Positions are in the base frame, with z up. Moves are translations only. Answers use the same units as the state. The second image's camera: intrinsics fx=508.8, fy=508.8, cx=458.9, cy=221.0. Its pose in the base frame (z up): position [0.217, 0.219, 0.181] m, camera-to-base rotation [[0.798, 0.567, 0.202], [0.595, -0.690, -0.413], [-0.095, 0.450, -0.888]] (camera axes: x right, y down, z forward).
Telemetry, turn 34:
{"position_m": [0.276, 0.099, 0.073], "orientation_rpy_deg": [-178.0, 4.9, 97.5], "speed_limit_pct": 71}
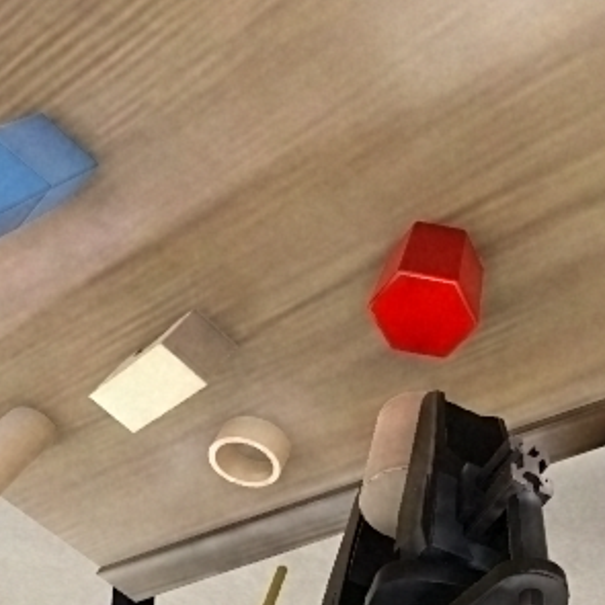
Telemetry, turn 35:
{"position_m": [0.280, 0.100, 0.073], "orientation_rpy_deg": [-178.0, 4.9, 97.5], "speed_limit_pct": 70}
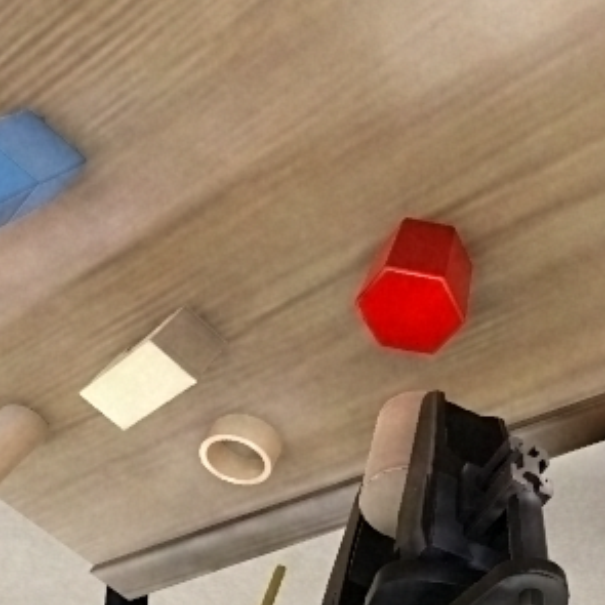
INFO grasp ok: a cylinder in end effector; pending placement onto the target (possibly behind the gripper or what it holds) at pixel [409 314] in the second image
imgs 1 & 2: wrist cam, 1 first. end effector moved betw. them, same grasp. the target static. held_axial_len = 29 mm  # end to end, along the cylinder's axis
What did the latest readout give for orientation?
[-178.0, 4.9, 97.5]

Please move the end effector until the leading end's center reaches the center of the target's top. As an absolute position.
[0.263, 0.107, 0.037]

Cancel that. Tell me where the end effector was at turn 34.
[0.276, 0.099, 0.073]
